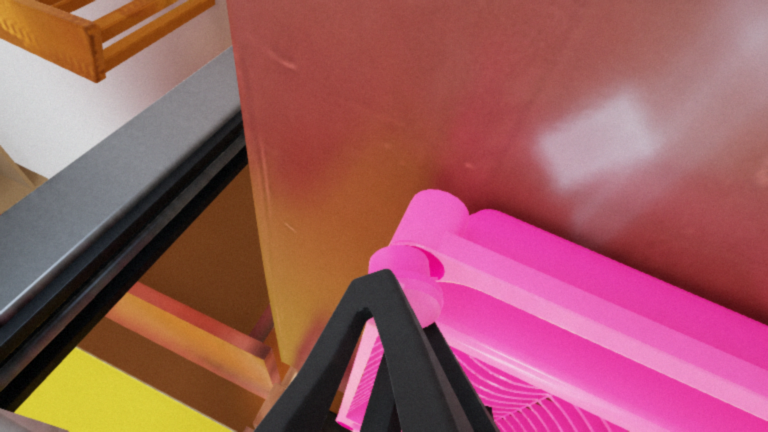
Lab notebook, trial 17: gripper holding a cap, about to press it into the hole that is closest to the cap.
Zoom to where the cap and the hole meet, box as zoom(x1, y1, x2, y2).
zoom(300, 160, 480, 340)
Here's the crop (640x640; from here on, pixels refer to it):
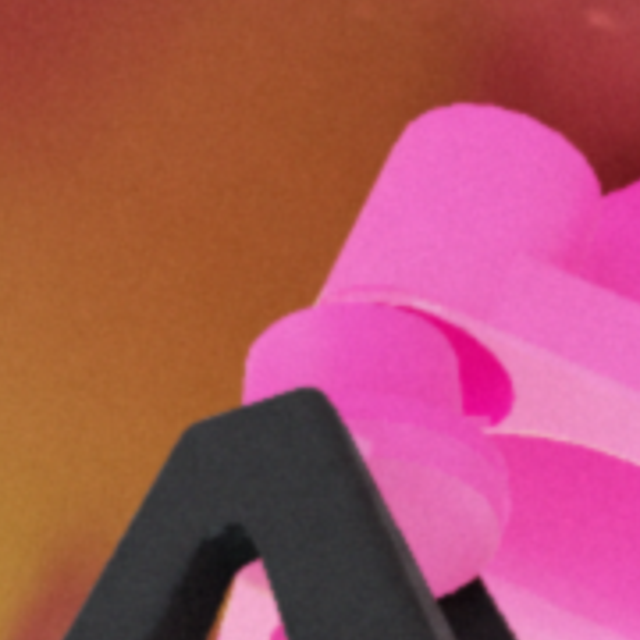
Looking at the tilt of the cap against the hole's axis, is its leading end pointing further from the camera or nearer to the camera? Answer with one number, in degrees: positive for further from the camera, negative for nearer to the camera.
10
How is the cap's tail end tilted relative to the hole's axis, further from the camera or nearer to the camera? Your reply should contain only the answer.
Nearer
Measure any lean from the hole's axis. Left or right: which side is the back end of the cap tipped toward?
Right
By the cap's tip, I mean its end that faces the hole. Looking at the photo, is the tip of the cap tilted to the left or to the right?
To the left.
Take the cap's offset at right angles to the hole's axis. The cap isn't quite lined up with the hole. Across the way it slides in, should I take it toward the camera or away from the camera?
away
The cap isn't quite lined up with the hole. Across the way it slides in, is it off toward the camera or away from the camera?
toward
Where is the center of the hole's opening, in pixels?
[415, 370]
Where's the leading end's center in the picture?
[351, 371]
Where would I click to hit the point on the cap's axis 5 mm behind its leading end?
[352, 410]
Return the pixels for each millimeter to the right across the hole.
8.6
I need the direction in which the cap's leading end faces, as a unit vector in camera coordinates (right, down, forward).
[0.01, -0.70, 0.71]
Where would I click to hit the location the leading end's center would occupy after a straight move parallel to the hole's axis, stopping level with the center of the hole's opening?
[391, 284]
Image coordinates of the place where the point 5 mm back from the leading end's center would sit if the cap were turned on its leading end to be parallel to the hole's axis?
[333, 409]
